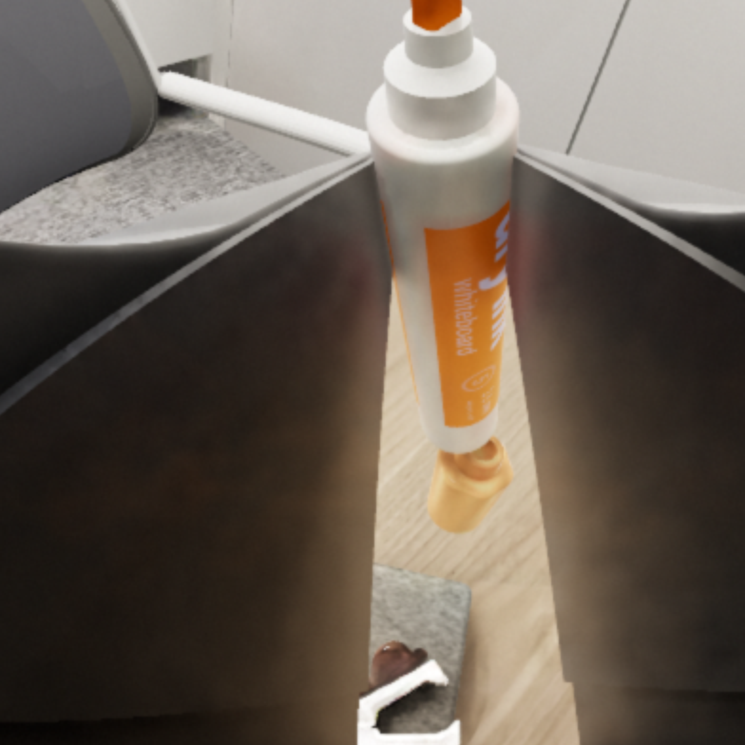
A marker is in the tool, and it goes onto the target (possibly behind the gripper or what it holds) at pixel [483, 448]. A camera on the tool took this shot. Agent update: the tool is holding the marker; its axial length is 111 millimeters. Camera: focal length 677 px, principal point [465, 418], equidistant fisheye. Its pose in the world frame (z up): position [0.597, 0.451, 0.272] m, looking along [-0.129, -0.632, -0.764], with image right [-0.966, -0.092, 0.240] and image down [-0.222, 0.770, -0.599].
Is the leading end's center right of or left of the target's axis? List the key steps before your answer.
Leading end at [458, 418], target at [483, 448]
Gap along the axis ≈ 6.4 mm
Pushed straight on, it lands at [452, 434]
Its miss has a component of 33.8 px left
Scale that way ≈ 4.22 px/mm
Offset = 33.8 / 4.22 = 8.0 mm
So: left

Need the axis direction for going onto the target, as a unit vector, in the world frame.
[0.00, 0.00, -1.00]

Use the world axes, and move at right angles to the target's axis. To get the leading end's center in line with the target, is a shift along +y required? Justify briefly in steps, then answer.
Move right ≈ 8.0 mm, along [-0.97, 0.23, 0.00]
Move farther from the camera ≈ -0.3 mm, along [-0.23, -0.97, 0.00]
y: 8.0 × 0.23 + -0.3 × -0.97 = 2.1 mm
So: yes

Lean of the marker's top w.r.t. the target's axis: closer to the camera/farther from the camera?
closer

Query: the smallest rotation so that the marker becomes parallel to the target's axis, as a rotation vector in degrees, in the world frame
[17, -13, 0]

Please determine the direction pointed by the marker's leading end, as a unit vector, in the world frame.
[-0.22, -0.29, -0.93]

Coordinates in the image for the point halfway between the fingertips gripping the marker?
[439, 172]

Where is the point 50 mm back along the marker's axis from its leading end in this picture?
[452, 301]

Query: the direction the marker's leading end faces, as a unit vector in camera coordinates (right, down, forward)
[0.01, 0.38, 0.92]

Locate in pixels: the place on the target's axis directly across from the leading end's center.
[490, 432]

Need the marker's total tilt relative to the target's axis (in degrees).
21 degrees
